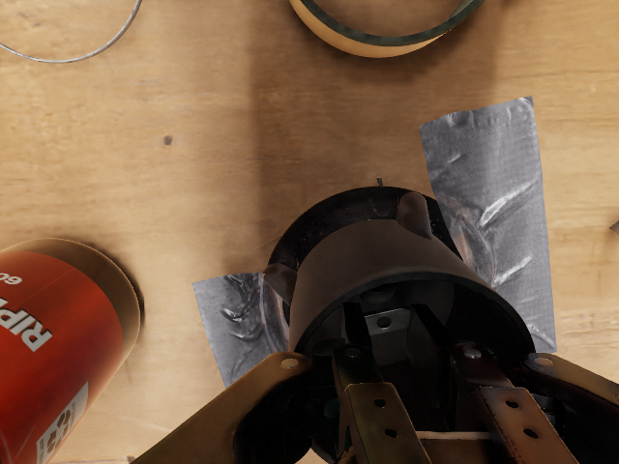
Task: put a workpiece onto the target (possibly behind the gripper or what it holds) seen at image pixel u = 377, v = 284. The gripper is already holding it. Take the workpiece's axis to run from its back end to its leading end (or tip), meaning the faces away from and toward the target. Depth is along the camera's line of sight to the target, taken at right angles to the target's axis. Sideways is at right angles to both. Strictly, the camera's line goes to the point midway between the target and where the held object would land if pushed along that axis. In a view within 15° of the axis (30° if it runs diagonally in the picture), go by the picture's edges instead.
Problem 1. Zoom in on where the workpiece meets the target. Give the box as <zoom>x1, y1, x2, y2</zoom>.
<zoom>320, 210, 460, 350</zoom>
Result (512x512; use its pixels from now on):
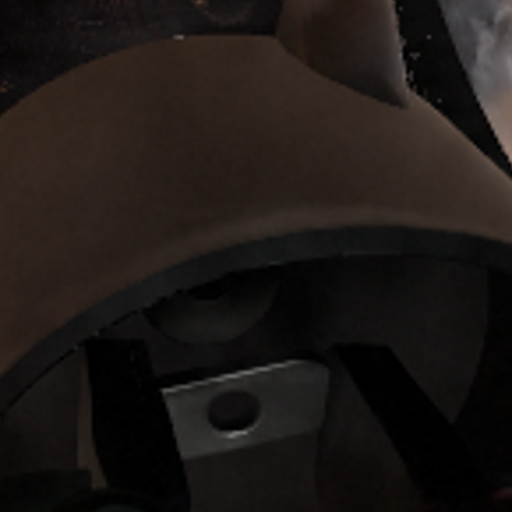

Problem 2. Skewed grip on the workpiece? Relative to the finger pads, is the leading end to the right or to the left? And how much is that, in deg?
Unclear from this view: probably between 20° left and 11° right. I'd look again from closer, or from another side.

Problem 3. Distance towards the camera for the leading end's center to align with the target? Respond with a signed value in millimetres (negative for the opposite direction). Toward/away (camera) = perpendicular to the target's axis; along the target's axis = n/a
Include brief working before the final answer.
Leading end at x=228, y=398, target at x=209, y=273
Gap along the axis ≈ 21.0 mm
Pushed straight on, it lands at x=196, y=320
Its miss has a component of 38.5 px further from the camera
Scale that way ≈ 7.38 px/mm
Offset = 38.5 / 7.38 = 5.2 mm
=> +5.2

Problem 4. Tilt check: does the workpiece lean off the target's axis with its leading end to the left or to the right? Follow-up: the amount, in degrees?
3° right
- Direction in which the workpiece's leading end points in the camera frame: [0.00, -0.36, 0.93]
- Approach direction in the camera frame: [-0.01, -0.26, 0.97]
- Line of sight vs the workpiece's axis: 35°
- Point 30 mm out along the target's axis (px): x=259, y=383
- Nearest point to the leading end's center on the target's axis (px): x=242, y=346
